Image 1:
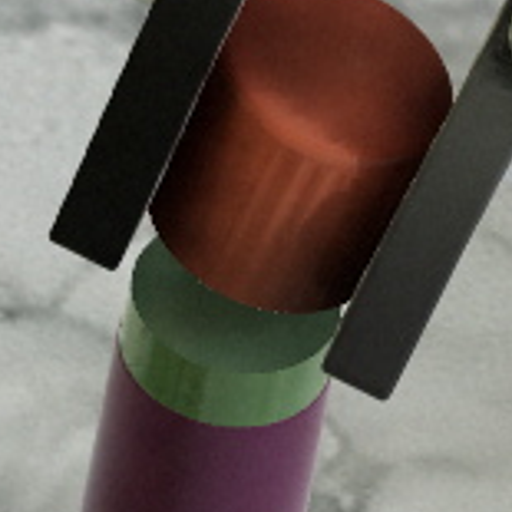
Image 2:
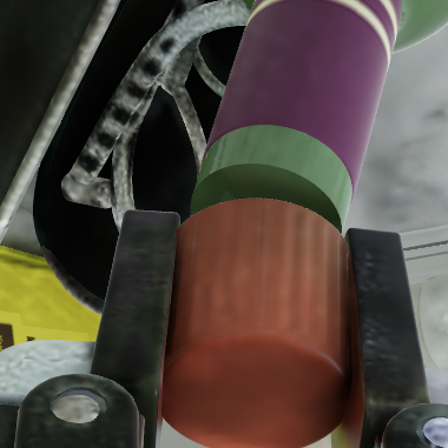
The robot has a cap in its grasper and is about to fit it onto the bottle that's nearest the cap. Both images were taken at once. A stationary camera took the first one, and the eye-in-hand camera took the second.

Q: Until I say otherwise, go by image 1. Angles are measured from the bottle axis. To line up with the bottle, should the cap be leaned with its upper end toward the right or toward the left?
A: Its upper end should be leaned toward the left.

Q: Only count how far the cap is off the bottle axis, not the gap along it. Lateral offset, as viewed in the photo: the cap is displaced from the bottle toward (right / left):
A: Right

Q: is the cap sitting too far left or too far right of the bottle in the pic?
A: too far right

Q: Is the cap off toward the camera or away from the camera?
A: away from the camera
